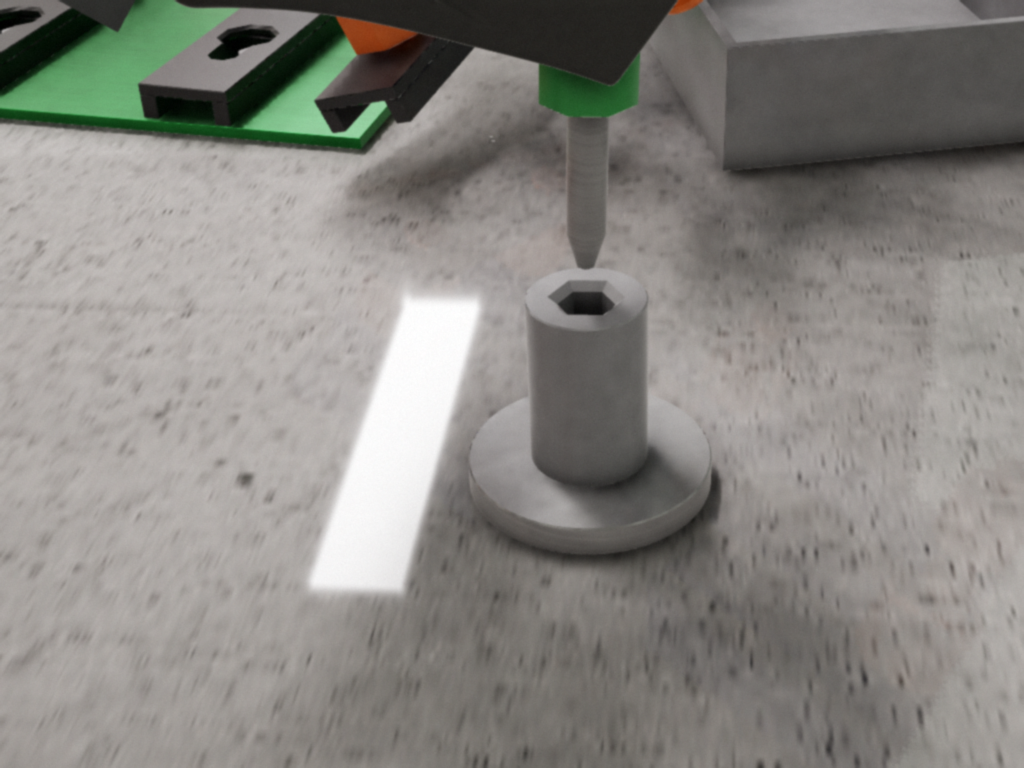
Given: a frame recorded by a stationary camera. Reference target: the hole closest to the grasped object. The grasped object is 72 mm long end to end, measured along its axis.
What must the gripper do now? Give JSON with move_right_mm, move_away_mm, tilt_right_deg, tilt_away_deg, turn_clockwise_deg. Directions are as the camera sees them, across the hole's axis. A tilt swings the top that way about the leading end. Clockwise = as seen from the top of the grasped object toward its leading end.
{"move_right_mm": -0.1, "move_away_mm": -0.7, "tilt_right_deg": -2, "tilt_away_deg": 1, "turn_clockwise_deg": 0}
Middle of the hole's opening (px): (585, 297)
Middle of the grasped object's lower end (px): (585, 266)
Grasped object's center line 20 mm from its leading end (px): (587, 163)
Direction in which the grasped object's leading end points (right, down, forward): [0.01, 0.82, 0.58]
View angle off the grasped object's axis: 59°
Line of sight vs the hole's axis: 60°
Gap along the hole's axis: 5.9 mm
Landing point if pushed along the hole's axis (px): (586, 295)
